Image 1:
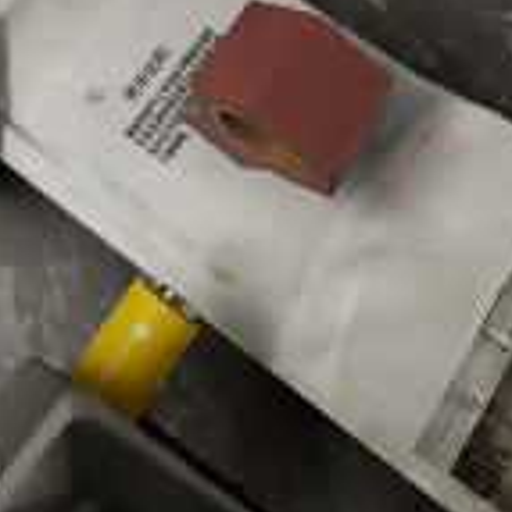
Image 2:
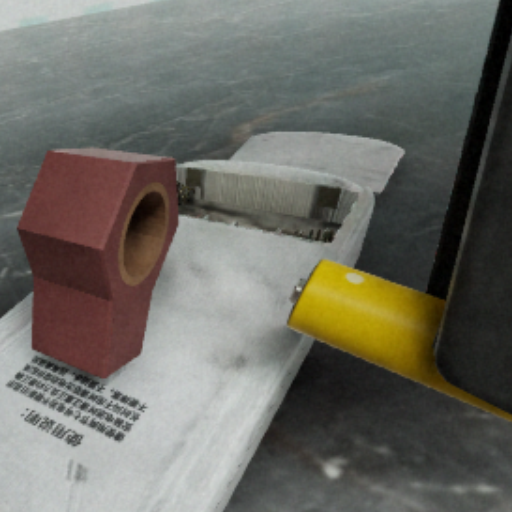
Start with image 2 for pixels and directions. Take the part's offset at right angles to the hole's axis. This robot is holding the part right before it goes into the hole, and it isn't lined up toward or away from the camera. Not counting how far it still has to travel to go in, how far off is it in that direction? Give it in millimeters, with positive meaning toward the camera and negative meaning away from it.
-4.0 mm
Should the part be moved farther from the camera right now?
No
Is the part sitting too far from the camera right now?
Yes
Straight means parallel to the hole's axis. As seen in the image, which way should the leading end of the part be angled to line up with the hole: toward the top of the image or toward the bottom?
bottom
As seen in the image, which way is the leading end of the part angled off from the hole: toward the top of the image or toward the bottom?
top
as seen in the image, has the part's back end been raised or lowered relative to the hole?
it's been lowered.
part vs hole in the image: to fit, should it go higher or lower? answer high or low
high
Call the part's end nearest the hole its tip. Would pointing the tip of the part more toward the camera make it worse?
Yes
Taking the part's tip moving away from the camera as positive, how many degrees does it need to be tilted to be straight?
4°
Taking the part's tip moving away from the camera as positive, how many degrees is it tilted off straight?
-4°
